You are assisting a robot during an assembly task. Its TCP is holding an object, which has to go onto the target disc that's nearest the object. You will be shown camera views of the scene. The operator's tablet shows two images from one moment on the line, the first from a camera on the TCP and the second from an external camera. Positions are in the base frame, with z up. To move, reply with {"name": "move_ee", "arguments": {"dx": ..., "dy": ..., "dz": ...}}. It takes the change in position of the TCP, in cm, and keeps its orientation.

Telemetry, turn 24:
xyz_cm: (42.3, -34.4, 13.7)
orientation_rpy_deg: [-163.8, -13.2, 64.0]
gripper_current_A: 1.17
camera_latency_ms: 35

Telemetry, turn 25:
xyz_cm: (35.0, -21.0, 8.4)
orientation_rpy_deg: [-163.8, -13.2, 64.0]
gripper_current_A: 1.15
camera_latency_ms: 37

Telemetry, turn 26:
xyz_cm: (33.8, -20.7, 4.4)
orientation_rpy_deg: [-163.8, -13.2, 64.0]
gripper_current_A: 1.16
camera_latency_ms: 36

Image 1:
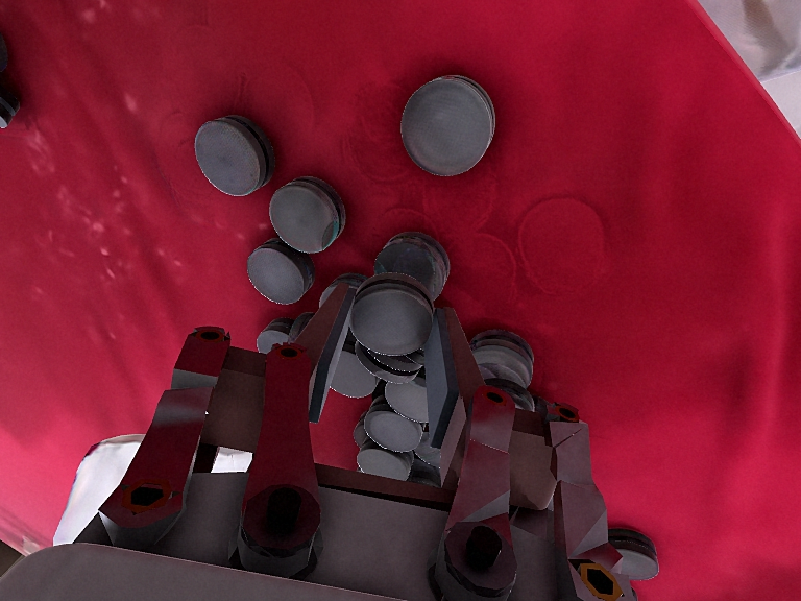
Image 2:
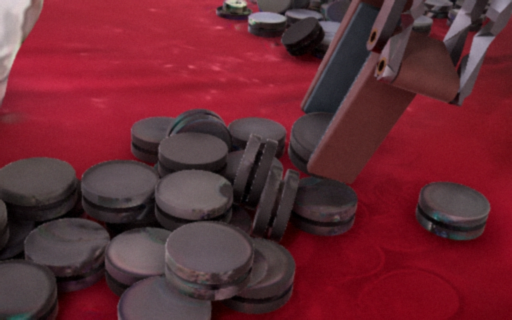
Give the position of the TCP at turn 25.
(35.0, -21.0, 8.4)
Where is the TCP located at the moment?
(33.8, -20.7, 4.4)
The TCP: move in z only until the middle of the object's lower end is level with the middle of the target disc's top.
{"name": "move_ee", "arguments": {"dx": 0.0, "dy": 0.0, "dz": -2.1}}
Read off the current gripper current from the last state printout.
1.16 A
